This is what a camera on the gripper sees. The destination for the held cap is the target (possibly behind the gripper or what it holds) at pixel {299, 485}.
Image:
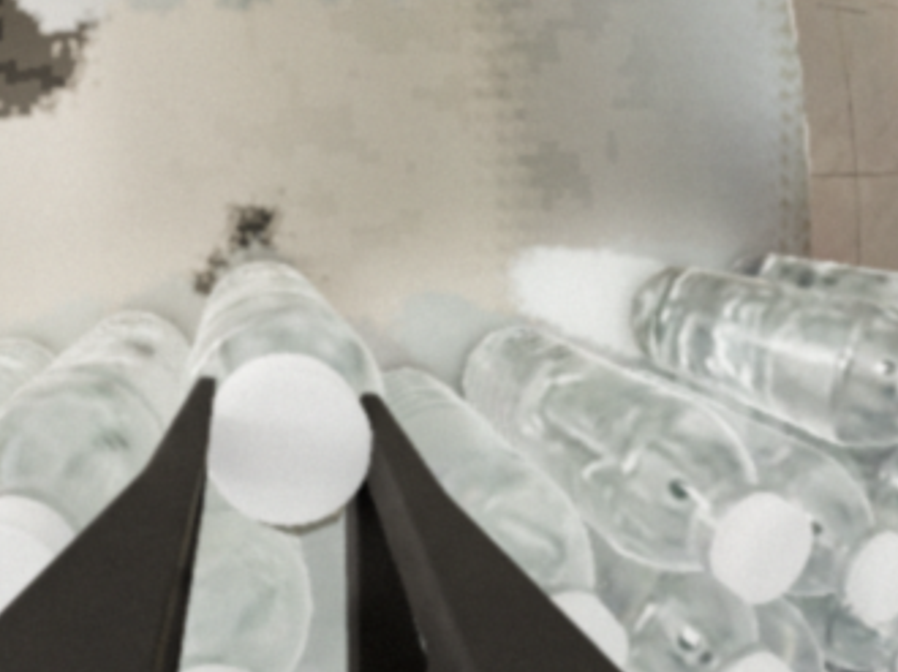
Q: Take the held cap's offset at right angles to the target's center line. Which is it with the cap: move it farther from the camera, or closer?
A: Move it farther from the camera, 14 mm.
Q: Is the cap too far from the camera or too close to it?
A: Too close to the camera, by 14 mm.
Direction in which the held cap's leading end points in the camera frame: [-0.07, -0.13, 0.99]
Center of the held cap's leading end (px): [284, 428]
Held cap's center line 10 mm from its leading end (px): [288, 444]
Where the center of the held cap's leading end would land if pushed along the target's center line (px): [282, 420]
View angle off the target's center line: 23°
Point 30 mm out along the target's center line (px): [314, 557]
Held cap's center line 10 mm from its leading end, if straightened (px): [287, 445]
